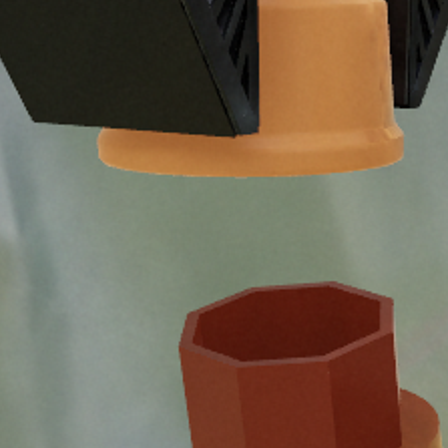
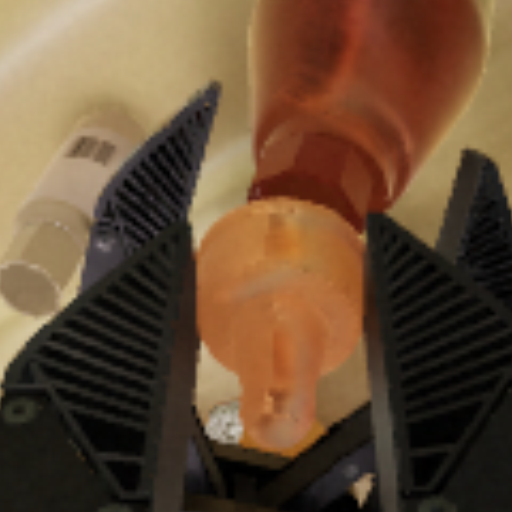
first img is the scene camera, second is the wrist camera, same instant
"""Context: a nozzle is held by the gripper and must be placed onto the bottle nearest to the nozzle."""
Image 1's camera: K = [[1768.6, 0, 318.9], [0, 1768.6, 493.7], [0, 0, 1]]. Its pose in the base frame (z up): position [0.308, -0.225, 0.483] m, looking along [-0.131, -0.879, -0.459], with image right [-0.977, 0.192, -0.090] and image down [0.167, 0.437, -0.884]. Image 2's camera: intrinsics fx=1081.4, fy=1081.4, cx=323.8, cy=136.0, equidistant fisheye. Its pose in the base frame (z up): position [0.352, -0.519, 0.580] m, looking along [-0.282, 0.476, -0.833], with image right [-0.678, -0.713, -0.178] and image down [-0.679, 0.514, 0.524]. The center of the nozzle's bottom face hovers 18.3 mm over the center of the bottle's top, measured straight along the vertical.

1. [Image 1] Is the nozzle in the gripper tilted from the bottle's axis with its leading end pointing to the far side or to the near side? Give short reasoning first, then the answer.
If it were straight, the nozzle would be seen about 74° from end-on
It's seen about 84° from end-on
Its rear end leans 84 - 74 = 10° to the far side, so its leading end points to the near side
=> near side
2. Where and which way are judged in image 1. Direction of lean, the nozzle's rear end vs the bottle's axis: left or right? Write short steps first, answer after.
Leading end at (251, 159)
10 mm back along its center line: (250, 62)
If it were straight, that would be at (241, 65)
The difference has a component of 9.2 px right
At about 9.61 px/mm, that's 9.2 / 9.61 = 1.0 mm
Its rear end leans asin(1.0 / 10) = 6° that way, so its leading end points left
=> right
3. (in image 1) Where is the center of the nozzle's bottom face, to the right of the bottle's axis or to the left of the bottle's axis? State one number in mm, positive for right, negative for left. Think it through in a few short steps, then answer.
Leading end at (251, 159), bottle at (287, 322)
Gap along the axis ≈ 18.3 mm
Pushed straight on, it lands at (269, 319)
Its miss has a component of 17.4 px left
Scale that way ≈ 9.04 px/mm
Offset = 17.4 / 9.04 = 1.9 mm
=> -1.9
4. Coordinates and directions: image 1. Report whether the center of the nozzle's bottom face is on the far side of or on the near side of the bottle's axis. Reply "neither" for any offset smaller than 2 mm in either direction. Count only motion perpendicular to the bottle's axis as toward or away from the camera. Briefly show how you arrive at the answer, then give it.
Image 1: leading end at (251, 159), bottle at (287, 322)
Image 2: leading end at (281, 268), bottle at (301, 220)
Let g be the gap along the axis, d the offset away from image 1's camera, and s the offset to the right in image 1
s ≈ -1.9 mm
In image 1 it looks 17.5 mm out along the axis: 0.93 g + 0.37 d = 17.5
In image 2 it looks 9.5 mm out along the axis: 0.62 g - 0.61 d + 0.49 s = 9.5
Solving: g = 18.2 mm, d = 1.4 mm
=> neither
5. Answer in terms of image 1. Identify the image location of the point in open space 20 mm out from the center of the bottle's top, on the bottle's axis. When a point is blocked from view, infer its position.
(268, 145)
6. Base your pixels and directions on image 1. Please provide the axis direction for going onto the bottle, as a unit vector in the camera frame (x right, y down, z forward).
[0.09, 0.88, 0.46]
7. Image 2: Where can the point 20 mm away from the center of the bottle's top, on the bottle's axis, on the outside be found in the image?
(280, 284)
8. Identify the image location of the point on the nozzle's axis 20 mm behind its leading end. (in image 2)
(280, 340)
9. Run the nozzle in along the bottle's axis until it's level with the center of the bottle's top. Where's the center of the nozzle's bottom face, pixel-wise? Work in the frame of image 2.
(301, 211)
